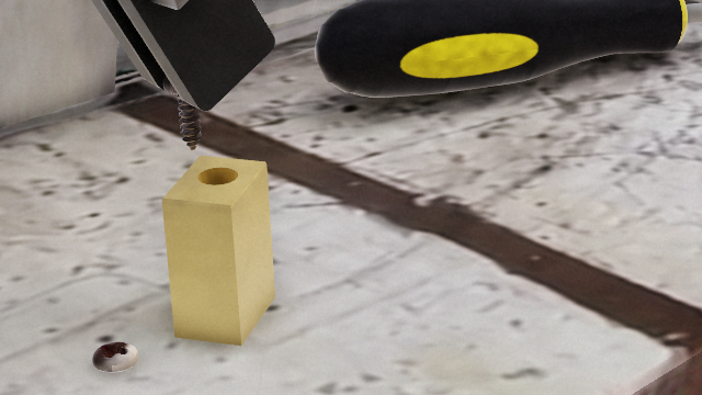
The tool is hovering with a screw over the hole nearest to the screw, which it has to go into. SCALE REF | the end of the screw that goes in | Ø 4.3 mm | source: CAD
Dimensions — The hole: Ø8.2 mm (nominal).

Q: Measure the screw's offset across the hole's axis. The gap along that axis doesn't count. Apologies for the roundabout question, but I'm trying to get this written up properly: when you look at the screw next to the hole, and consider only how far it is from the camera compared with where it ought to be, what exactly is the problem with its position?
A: It's too far from the camera

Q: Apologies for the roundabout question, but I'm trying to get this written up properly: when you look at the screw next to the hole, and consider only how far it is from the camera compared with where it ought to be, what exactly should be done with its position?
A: Move it closer to the camera

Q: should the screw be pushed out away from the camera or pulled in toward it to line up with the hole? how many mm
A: pulled in toward the camera, 4.3 mm

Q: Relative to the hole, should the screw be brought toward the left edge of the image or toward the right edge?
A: It should be brought toward the right edge.

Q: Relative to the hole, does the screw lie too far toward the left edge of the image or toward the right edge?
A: It lies too far toward the left edge.
